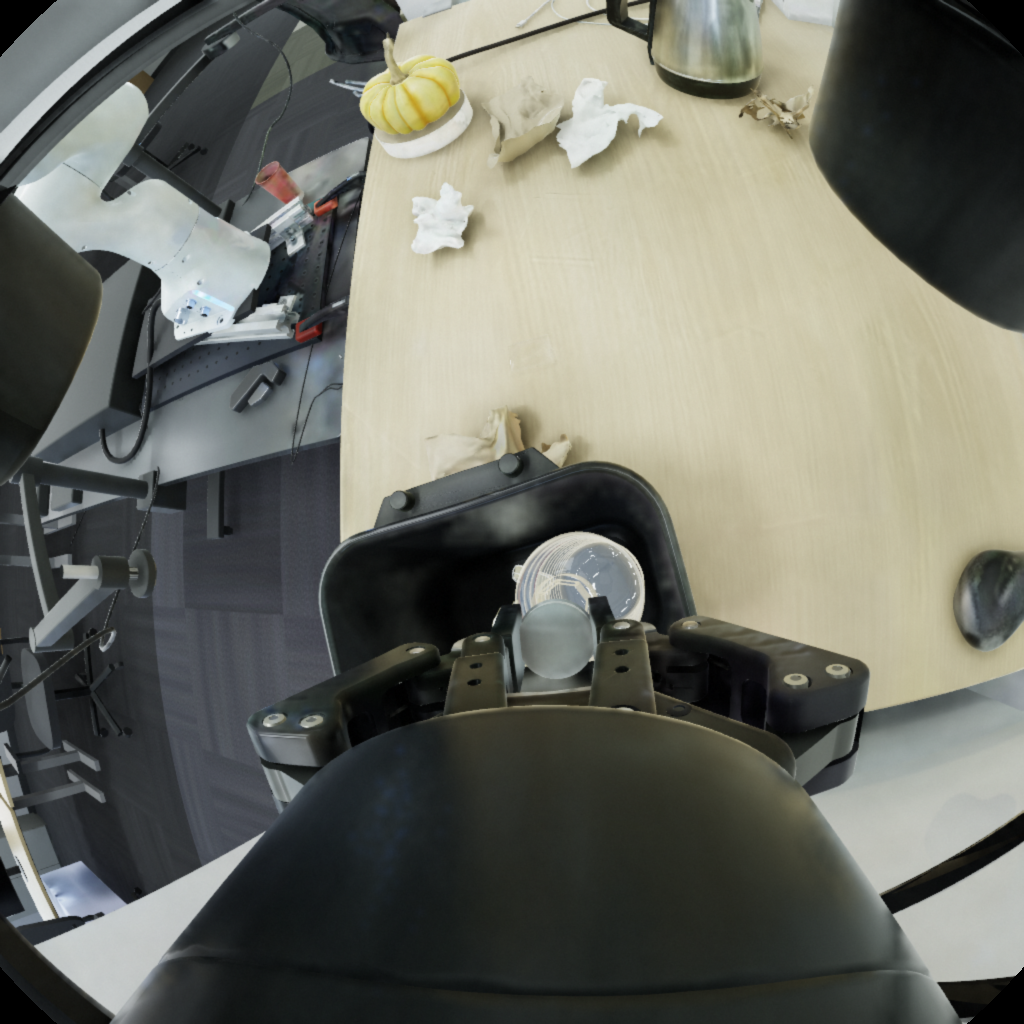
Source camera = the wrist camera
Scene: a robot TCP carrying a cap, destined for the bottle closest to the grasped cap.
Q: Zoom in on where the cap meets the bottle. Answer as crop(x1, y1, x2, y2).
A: crop(450, 560, 620, 730)
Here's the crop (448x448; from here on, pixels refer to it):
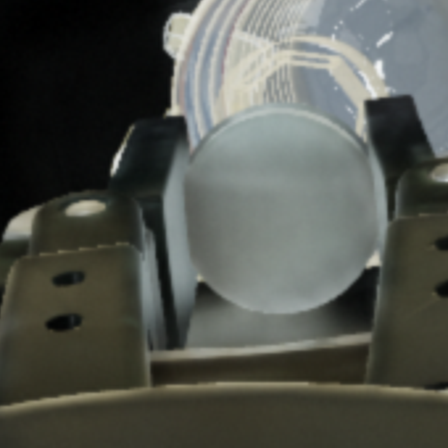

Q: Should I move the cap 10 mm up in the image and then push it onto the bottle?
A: No. Swing the cap's back end 9° left and 3° down in the image, pivoting on its leading end. Then make that move, and slide it straight on.

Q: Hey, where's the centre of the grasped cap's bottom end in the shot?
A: (281, 204)

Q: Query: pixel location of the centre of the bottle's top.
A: (295, 125)

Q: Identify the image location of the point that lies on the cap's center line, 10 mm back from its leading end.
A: (279, 213)

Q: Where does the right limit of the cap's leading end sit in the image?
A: (385, 205)

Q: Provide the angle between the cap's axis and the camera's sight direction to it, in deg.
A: 7°

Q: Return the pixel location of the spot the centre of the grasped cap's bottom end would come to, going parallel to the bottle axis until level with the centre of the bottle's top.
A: (293, 194)

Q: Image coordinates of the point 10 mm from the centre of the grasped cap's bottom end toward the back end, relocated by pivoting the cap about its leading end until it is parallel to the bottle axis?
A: (267, 217)

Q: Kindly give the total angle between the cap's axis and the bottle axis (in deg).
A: 9°
